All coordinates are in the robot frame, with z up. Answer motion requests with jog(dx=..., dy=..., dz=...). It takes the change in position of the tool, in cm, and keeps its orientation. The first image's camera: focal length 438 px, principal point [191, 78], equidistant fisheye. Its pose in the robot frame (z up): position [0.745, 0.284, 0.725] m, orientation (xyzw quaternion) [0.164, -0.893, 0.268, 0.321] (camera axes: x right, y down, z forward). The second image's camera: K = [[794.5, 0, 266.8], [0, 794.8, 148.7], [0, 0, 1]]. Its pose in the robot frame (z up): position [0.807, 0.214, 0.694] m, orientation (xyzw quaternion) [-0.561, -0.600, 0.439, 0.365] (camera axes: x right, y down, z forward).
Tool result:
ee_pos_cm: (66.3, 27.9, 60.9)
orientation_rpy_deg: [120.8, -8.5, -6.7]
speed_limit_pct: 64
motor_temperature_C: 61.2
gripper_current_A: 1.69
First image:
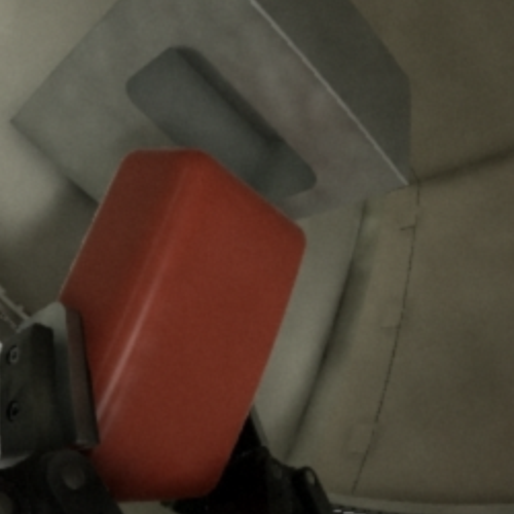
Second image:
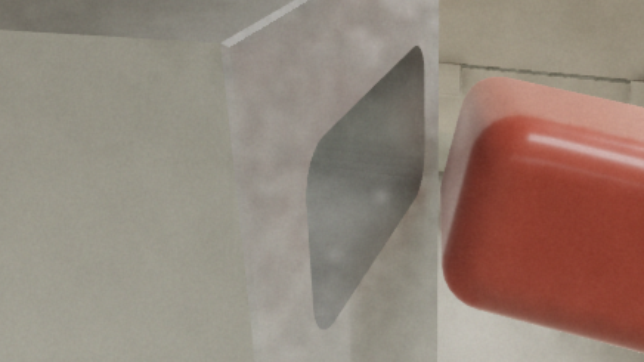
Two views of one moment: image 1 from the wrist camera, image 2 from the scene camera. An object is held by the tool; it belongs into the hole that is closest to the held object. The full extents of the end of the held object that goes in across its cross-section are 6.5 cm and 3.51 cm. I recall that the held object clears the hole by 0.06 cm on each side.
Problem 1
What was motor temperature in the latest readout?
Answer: 61.2 C
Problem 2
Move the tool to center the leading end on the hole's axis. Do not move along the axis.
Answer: jog(dx=1.1, dy=-0.4, dz=0.2)
